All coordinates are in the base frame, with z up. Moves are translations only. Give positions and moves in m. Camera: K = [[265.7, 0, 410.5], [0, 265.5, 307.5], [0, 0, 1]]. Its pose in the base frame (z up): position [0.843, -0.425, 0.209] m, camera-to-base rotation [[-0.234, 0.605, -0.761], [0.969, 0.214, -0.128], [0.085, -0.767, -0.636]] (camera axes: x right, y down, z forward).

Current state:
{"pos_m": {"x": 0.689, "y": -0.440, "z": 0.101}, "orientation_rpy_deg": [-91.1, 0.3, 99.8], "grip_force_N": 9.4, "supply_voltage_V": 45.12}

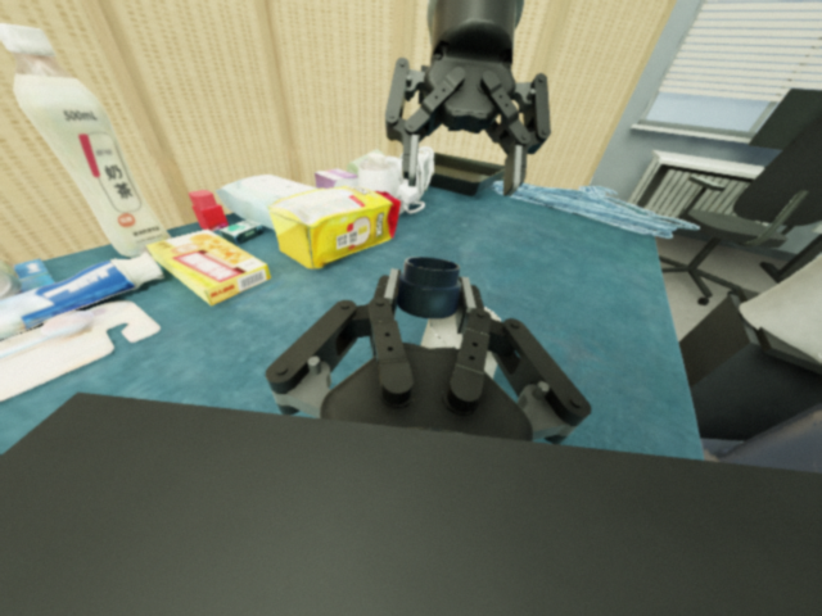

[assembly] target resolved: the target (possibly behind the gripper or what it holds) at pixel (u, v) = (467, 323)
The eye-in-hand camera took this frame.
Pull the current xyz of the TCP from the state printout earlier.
{"x": 0.689, "y": -0.440, "z": 0.101}
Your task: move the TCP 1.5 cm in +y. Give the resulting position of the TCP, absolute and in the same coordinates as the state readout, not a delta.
{"x": 0.689, "y": -0.425, "z": 0.101}
